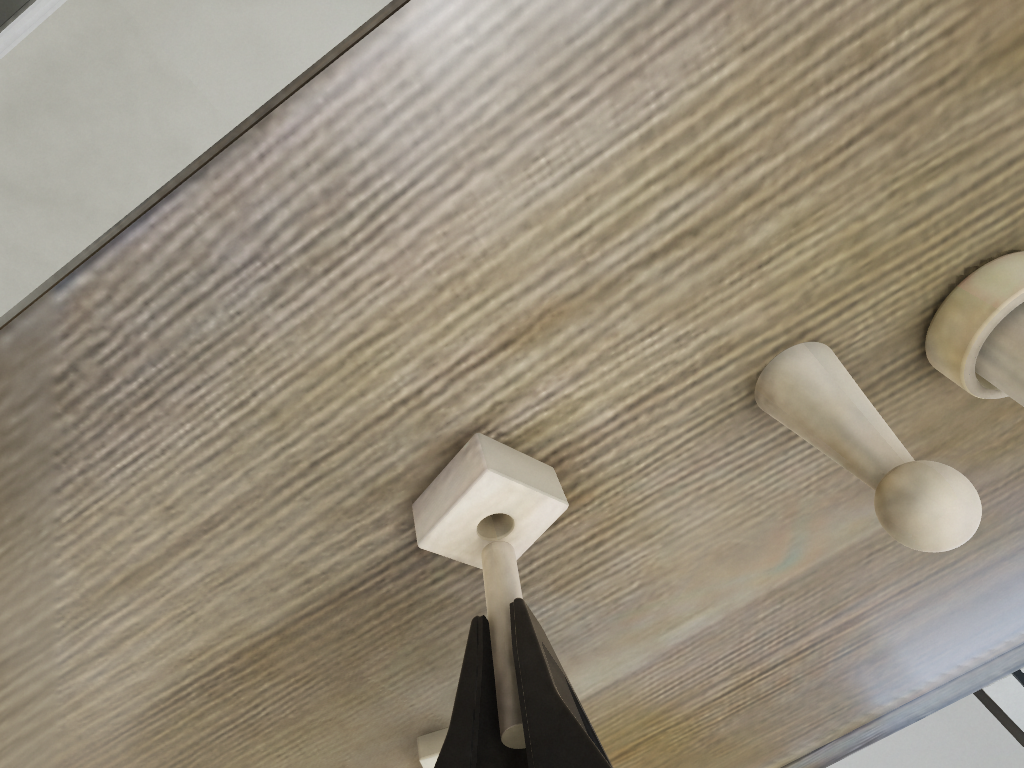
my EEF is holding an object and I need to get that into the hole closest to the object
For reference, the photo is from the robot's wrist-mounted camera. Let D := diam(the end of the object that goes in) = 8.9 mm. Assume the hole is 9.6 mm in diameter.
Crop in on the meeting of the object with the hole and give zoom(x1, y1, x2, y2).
zoom(390, 450, 610, 670)
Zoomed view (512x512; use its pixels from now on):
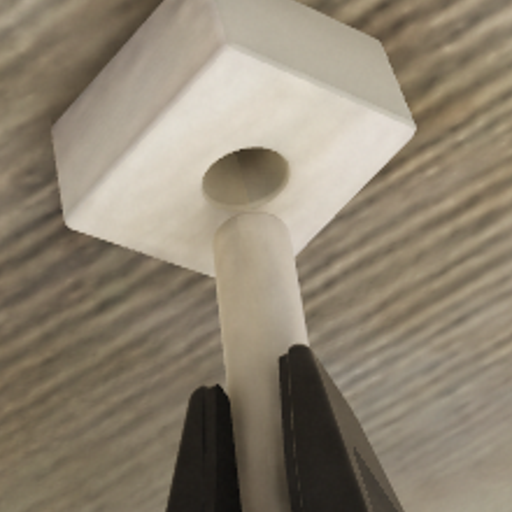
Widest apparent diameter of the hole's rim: 88 px
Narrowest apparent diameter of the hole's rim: 58 px

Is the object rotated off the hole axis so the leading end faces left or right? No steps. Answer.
Right

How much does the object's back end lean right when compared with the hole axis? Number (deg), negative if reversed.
-5

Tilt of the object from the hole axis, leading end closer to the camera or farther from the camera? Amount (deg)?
5 degrees farther

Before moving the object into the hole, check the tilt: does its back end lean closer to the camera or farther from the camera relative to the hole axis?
Closer
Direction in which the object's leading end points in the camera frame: [-0.13, -0.52, 0.84]
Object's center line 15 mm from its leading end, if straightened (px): [280, 349]
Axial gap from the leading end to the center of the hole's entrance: 3 mm

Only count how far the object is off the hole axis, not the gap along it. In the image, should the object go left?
No

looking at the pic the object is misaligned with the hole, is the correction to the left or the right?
to the right
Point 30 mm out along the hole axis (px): [311, 414]
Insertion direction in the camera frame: [-0.23, -0.57, 0.79]
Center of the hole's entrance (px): [246, 181]
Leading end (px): [250, 237]
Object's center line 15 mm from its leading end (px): [267, 344]
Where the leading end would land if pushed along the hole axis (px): [244, 213]
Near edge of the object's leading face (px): [243, 210]

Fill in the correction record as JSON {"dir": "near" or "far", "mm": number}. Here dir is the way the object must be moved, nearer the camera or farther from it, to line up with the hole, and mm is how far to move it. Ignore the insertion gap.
{"dir": "near", "mm": 5}

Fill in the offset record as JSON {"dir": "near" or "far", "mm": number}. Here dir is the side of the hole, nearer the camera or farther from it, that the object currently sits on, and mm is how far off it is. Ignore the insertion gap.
{"dir": "far", "mm": 5}
